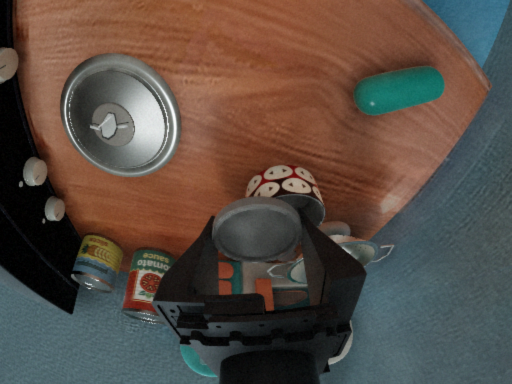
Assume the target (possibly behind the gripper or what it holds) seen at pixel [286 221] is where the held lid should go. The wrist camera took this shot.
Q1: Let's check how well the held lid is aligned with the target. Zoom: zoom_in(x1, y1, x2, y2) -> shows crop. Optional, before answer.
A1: zoom_in(130, 90, 390, 350)
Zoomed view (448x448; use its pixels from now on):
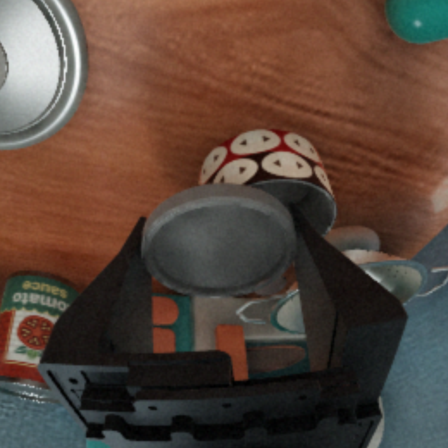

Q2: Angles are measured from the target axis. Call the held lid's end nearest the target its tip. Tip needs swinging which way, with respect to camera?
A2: Toward the camera.

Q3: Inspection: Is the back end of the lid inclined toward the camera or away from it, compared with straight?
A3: The back end is inclined 7° toward the camera.
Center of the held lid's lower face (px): (218, 240)
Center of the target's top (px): (270, 226)
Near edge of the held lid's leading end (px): (206, 182)
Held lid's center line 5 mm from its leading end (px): (219, 249)
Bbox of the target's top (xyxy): [201, 178, 337, 261]
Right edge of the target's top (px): (337, 215)
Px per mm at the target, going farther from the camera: 1.3
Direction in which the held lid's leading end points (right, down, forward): [-0.05, -0.63, 0.78]
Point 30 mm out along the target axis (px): (280, 284)
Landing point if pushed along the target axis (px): (218, 229)
